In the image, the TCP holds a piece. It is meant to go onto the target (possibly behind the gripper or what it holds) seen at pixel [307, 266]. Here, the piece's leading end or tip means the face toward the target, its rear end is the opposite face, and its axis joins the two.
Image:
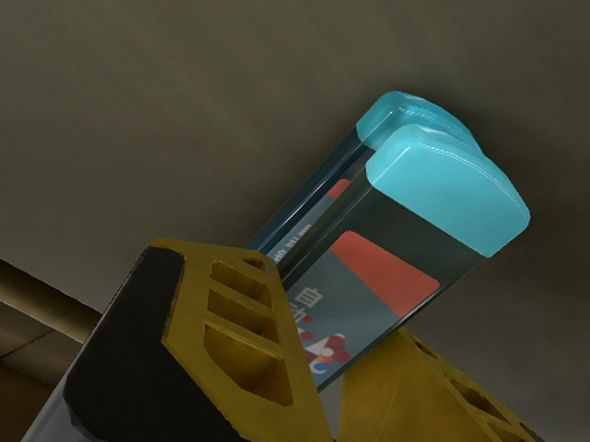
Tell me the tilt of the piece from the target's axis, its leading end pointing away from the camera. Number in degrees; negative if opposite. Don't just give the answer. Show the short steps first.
If it were straight, the piece would be seen about 58° from end-on
It's seen about 50° from end-on
Its rear end leans 58 - 50 = 8° toward the camera, so its leading end points away from the camera
Final answer: 8
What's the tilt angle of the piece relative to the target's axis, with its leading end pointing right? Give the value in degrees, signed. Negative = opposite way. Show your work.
Leading end at (307, 311)
10 mm back along its center line: (305, 347)
If it were straight, that would be at (308, 351)
The difference has a component of 3.1 px left
At about 4.43 px/mm, that's 3.1 / 4.43 = 0.7 mm
Its rear end leans asin(0.7 / 10) = 4° that way, so its leading end points right
Final answer: 4
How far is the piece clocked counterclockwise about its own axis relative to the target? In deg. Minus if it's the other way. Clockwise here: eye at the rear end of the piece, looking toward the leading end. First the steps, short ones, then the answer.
Across its leading end, its midline runs from (253, 283) to (357, 336)
Matched to the target, that would run from (254, 283) to (357, 336)
So it's rolled about 0°
Final answer: 0
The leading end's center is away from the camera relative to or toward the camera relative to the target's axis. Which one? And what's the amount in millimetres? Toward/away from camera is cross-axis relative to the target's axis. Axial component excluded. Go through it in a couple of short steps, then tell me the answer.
Leading end at (307, 311), target at (307, 266)
Gap along the axis ≈ 16.2 mm
Pushed straight on, it lands at (305, 257)
Its miss has a component of 8.9 px toward the camera
Scale that way ≈ 2.26 px/mm
Offset = 8.9 / 2.26 = 3.9 mm
Final answer: toward, 3.9 mm
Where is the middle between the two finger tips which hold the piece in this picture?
(311, 307)
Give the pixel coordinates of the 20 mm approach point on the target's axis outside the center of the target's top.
(309, 334)
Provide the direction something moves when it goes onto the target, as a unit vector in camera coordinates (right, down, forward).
[-0.03, -0.60, 0.80]
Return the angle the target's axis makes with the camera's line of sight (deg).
53°
